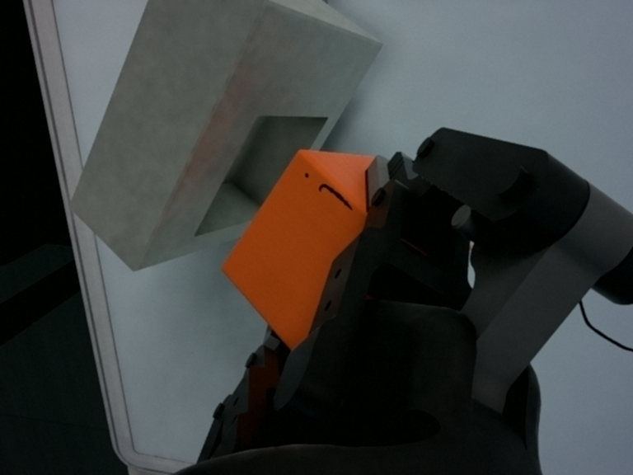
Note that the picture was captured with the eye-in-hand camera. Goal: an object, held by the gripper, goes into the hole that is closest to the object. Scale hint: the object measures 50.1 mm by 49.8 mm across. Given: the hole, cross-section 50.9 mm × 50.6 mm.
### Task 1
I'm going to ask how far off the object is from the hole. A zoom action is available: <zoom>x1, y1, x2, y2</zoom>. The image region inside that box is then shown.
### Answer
<zoom>70, 20, 400, 350</zoom>
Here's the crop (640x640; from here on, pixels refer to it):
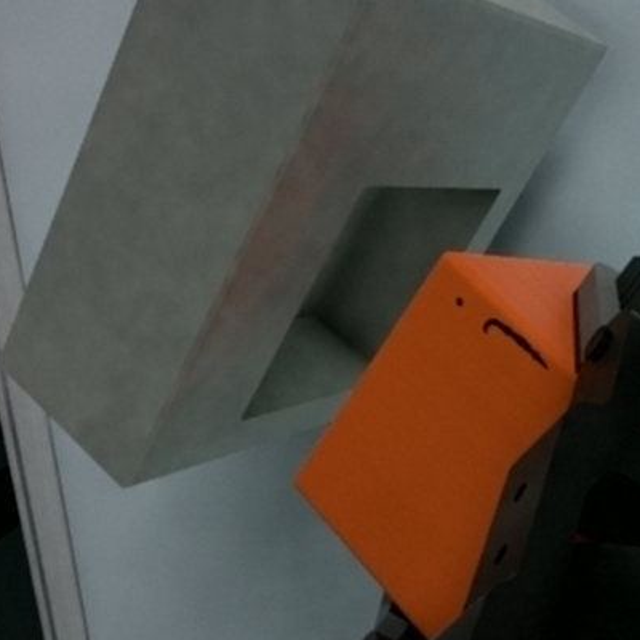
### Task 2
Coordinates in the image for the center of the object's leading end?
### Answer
(445, 366)
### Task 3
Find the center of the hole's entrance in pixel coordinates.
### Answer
(378, 298)
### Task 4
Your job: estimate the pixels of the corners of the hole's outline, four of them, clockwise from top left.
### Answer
(364, 185), (502, 188), (388, 379), (238, 422)
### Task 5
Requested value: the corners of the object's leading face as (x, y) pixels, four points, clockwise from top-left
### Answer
(443, 247), (586, 262), (447, 450), (287, 483)
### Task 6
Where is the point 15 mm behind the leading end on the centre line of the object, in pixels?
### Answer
(501, 422)
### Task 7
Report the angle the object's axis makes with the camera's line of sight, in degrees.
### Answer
67
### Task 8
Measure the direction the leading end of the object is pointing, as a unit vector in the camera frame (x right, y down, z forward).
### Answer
[-0.66, -0.67, 0.33]
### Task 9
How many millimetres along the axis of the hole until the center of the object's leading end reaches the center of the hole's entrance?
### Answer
21.9 mm
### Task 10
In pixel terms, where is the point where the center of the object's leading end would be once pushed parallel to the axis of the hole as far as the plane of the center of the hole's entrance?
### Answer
(360, 293)
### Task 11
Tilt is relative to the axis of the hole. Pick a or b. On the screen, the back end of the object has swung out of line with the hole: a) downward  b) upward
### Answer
a
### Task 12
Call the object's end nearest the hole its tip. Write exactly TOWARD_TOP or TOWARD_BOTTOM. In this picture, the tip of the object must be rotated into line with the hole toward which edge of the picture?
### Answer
TOWARD_BOTTOM
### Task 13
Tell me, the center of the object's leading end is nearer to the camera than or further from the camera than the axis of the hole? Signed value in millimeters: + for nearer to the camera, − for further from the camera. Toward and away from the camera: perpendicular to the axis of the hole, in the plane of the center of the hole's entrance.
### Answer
7.9
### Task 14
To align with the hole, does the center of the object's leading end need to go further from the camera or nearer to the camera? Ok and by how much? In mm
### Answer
7.9 mm further
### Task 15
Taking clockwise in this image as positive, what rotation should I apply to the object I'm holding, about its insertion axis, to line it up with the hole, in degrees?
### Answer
-2°
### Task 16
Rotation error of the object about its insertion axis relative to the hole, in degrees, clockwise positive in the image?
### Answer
+2
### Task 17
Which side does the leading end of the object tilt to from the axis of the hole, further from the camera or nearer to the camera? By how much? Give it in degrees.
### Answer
5° further
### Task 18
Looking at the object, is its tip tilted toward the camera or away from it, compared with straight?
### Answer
away
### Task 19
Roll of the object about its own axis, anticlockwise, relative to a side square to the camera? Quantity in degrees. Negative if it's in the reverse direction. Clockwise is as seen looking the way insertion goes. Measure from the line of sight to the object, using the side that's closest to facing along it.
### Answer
25
